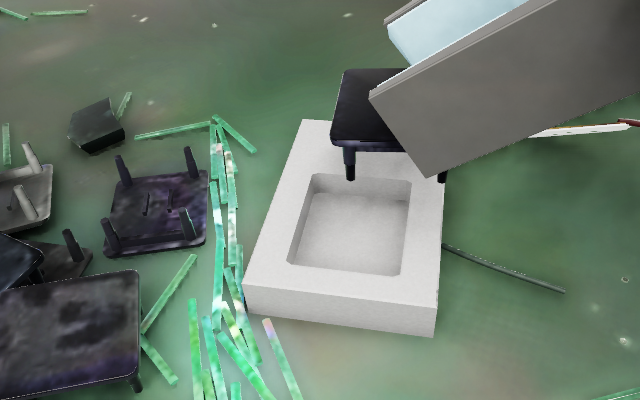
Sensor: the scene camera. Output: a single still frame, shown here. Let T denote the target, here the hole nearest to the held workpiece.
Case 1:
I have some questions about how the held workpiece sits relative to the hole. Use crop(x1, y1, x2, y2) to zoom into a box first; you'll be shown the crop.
crop(200, 60, 510, 370)
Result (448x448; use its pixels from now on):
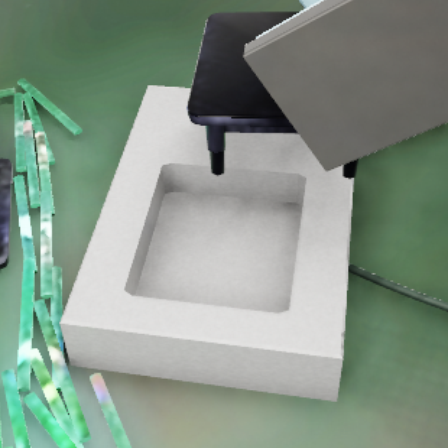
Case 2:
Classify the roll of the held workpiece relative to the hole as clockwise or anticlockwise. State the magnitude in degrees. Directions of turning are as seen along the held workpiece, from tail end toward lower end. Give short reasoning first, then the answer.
Across its lower end, its midline runs from [219, 123] to [355, 125]
Matched to the hole, that would run from [220, 121] to [355, 127]
So it's rolled about 3° anticlockwise
Answer: 3° anticlockwise
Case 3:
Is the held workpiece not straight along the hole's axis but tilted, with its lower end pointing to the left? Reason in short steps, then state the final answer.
Lower end at [286, 124]
10 mm back along its center line: [286, 88]
If it were straight, that would be at [288, 89]
The difference has a component of 1.4 px to the left
At about 4.47 px/mm, that's 1.4 / 4.47 = 0.3 mm
Its tail end leans asin(0.3 / 10) = 2° that way, so its lower end points to the right
Answer: no
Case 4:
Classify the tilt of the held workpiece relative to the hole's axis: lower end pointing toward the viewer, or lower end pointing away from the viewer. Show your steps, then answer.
Lower end at [286, 124]
10 mm back along its center line: [286, 88]
If it were straight, that would be at [288, 89]
The difference has a component of 1.3 px away from the viewer
At about 2.63 px/mm, that's 1.3 / 2.63 = 0.5 mm
Its tail end leans asin(0.5 / 10) = 3° that way, so its lower end points toward the viewer
Answer: toward
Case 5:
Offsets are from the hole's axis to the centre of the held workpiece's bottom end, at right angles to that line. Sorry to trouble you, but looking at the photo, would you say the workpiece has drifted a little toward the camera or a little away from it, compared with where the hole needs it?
away
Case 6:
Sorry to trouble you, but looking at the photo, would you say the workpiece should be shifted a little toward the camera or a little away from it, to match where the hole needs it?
toward
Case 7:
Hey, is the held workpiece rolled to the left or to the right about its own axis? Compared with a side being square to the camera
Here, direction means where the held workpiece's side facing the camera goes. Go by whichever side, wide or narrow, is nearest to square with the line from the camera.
left
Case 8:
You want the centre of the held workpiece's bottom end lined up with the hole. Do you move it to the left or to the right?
left
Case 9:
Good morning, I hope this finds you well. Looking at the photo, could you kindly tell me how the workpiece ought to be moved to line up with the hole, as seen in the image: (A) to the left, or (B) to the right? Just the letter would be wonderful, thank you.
A
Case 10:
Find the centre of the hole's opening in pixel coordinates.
[220, 230]
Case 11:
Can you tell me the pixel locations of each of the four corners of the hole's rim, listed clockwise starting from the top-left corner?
[163, 162], [306, 174], [290, 314], [121, 294]
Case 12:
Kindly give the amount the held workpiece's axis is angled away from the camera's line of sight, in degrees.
54
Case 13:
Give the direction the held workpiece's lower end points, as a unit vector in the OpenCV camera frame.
[0.09, 0.75, 0.65]
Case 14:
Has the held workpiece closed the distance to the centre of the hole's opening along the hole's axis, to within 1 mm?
no
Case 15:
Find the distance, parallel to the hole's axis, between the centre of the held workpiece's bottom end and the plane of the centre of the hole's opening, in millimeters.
22.9 mm
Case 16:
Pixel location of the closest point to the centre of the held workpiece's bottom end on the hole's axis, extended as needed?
[217, 159]
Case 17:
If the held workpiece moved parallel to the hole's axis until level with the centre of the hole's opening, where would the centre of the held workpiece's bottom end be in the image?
[283, 195]
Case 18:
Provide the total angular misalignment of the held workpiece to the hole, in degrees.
3
